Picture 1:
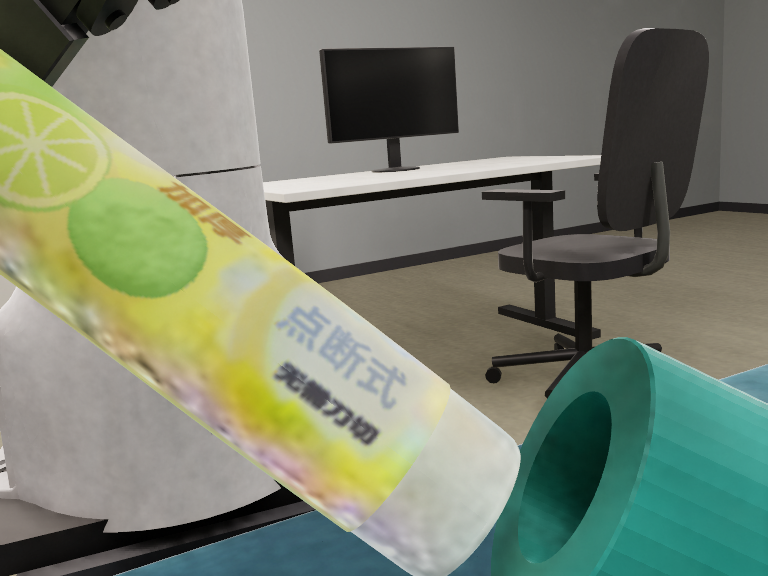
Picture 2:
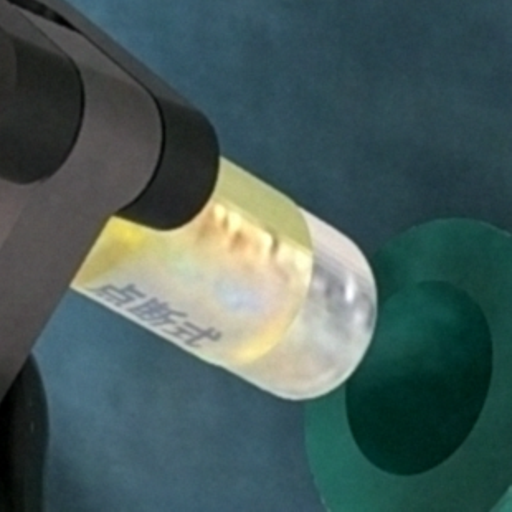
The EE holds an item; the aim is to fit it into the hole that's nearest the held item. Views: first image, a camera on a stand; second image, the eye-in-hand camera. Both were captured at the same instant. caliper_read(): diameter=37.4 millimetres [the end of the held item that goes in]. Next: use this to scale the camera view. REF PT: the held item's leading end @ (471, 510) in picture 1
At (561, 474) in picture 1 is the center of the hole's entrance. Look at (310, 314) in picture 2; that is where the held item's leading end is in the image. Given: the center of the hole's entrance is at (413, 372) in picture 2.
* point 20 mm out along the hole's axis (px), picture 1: (477, 435)
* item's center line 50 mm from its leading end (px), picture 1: (283, 371)
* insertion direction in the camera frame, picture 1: [0.90, 0.43, 0.04]
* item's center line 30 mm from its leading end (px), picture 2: (202, 253)
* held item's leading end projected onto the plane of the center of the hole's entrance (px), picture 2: (369, 347)
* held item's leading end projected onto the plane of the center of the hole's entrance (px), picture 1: (532, 538)
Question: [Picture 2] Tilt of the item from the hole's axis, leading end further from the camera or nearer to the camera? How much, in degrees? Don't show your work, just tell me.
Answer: further, 12 deg
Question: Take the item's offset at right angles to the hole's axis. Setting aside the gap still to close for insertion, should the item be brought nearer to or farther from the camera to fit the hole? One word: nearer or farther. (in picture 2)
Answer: nearer
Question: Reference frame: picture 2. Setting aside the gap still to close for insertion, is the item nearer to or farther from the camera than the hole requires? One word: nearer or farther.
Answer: farther
